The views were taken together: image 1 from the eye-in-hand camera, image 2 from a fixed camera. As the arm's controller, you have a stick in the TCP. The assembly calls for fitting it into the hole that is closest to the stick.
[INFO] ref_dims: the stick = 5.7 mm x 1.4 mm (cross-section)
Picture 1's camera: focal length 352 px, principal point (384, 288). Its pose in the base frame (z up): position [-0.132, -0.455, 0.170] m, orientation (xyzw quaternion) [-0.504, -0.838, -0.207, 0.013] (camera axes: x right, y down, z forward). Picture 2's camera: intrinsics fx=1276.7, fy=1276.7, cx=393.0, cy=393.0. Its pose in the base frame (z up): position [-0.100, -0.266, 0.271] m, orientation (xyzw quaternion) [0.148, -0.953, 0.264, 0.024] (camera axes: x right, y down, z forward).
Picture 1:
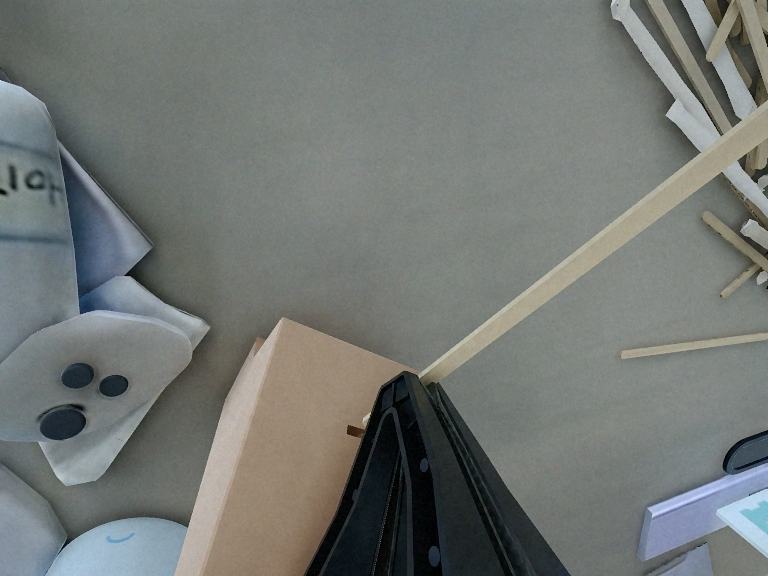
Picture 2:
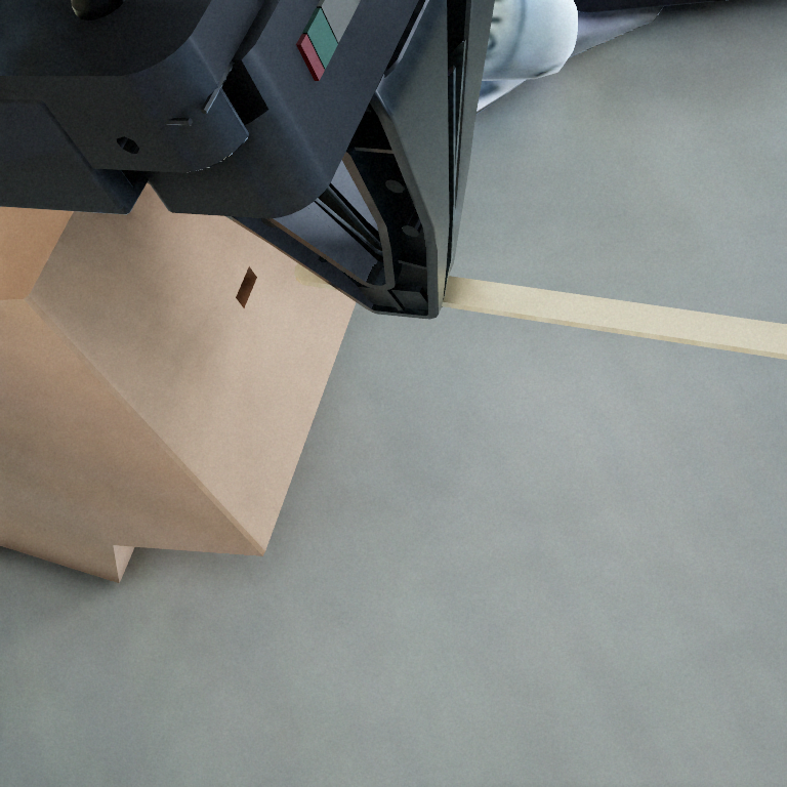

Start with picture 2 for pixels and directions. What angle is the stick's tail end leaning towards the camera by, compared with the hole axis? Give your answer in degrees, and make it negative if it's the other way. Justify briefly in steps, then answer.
If it were straight, the stick would be seen about 58° from end-on
It's seen about 62° from end-on
Its tail end leans 62 - 58 = 4° farther from the camera, so its leading end points closer to the camera
Final answer: -4
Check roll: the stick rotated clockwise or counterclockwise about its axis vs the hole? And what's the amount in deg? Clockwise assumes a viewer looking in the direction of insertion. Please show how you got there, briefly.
Across its leading end, its midline runs from (291, 279) to (301, 258)
Matched to the hole, that would run from (291, 278) to (301, 258)
So it's rolled about 1° counterclockwise
Final answer: 1° counterclockwise
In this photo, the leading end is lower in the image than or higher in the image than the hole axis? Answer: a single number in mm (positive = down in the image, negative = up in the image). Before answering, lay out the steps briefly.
Leading end at (296, 268), hole at (246, 287)
Gap along the axis ≈ 11.1 mm
Pushed straight in, it lands at (246, 271)
Its miss has a component of 16.0 px up in the image
Scale that way ≈ 5.34 px/mm
Offset = 16.0 / 5.34 = 3.0 mm
Final answer: -3.0
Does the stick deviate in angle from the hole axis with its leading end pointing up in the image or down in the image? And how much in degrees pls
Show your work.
Leading end at (296, 268)
50 mm back along its center line: (556, 307)
If it were straight, that would be at (552, 255)
The difference has a component of 52.0 px down in the image
At about 6.0 px/mm, that's 52.0 / 6.0 = 8.7 mm
Its tail end leans asin(8.7 / 50) = 10° that way, so its leading end points up in the image
Final answer: 10° up
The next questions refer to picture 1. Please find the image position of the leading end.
(366, 425)
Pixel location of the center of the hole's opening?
(356, 432)
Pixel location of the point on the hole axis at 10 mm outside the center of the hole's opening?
(371, 423)
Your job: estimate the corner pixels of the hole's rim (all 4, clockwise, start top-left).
(347, 424), (366, 430), (365, 439), (346, 434)
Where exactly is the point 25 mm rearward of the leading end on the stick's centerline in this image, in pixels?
(416, 387)
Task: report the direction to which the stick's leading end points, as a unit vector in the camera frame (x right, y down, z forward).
[-0.61, 0.63, 0.47]
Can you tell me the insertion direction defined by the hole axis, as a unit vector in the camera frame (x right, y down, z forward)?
[-0.54, 0.56, 0.62]
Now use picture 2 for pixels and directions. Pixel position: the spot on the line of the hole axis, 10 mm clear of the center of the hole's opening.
(291, 285)
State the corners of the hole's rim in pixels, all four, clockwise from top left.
(249, 265), (257, 277), (244, 308), (235, 297)
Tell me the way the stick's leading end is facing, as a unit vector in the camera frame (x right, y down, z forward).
[-0.91, -0.17, 0.38]
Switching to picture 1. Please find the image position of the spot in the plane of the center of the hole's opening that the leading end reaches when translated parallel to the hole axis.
(350, 435)
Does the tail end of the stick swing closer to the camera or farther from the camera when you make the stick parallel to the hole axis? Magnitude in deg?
10° closer
